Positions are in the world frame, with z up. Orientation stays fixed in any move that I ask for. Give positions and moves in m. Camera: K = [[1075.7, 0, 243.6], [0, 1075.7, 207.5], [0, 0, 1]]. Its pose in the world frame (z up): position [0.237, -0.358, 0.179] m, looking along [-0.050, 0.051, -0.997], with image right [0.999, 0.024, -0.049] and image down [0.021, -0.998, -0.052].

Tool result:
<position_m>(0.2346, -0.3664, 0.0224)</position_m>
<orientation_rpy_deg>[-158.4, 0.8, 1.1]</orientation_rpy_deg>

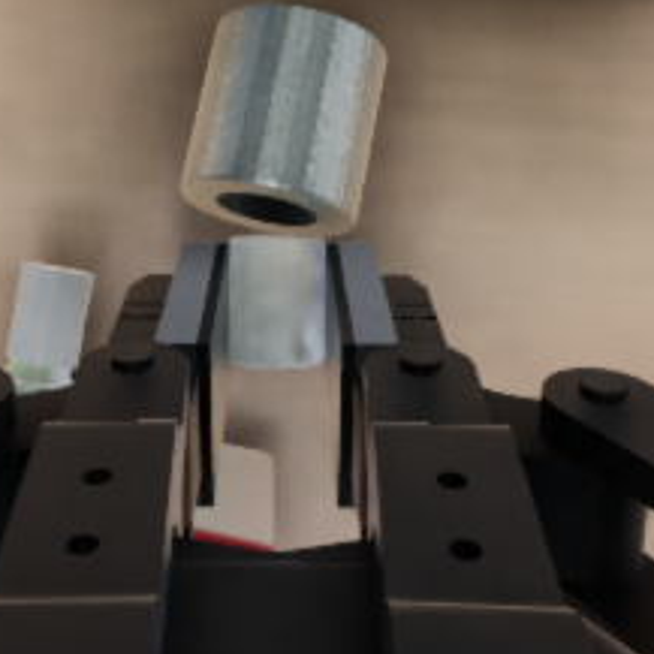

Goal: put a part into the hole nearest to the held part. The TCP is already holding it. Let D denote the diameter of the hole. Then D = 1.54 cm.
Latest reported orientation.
[-158.4, 0.8, 1.1]
